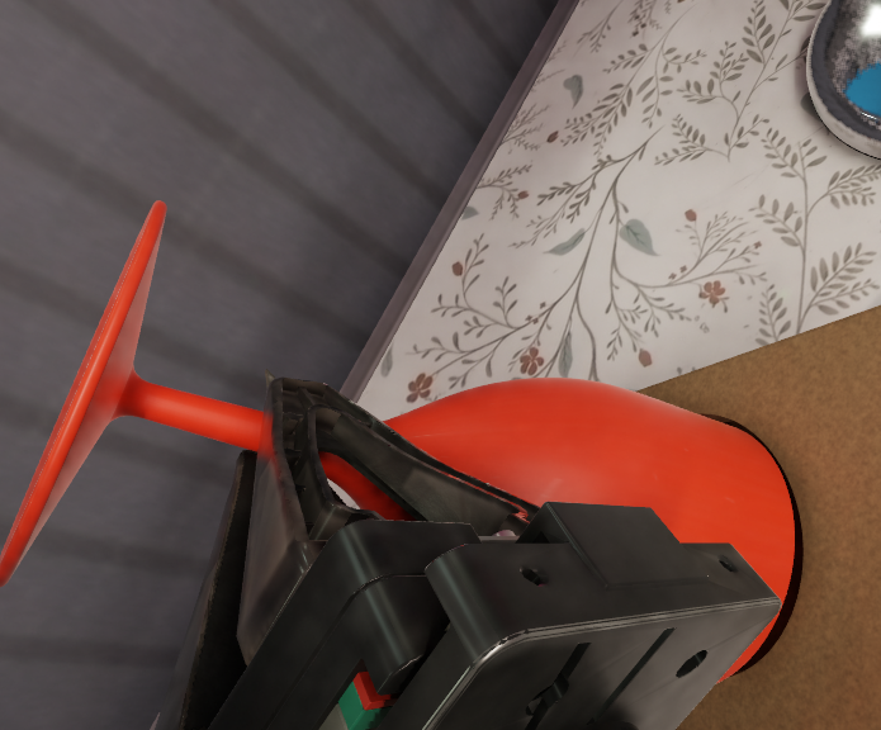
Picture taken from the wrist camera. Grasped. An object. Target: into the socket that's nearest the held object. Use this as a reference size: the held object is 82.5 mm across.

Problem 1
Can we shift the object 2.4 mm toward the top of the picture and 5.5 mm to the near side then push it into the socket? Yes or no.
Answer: No. That move goes the wrong way. Tilt the object's back end 11° toward the bottom of the picture and 2° to the near side, pivoting on its leading end. Move the object 2.4 mm toward the top of the picture and 5.5 mm to the far side. Then push it straight in.

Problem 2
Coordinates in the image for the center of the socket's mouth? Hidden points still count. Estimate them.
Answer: (693, 541)

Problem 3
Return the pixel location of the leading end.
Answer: (689, 548)

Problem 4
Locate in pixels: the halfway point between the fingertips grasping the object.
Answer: (282, 422)

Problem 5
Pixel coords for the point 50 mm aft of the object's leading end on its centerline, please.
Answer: (564, 515)

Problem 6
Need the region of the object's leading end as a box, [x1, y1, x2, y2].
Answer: [605, 423, 796, 690]

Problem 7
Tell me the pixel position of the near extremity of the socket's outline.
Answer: (802, 540)

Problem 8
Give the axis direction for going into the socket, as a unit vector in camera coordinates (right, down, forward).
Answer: [0.75, 0.16, 0.65]

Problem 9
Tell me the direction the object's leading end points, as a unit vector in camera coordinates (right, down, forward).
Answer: [0.76, 0.33, 0.56]

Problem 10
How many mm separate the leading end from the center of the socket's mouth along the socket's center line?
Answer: 8.2 mm

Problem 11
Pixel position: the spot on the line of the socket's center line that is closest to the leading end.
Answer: (676, 541)

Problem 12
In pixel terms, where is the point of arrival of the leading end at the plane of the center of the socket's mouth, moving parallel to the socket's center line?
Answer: (706, 548)
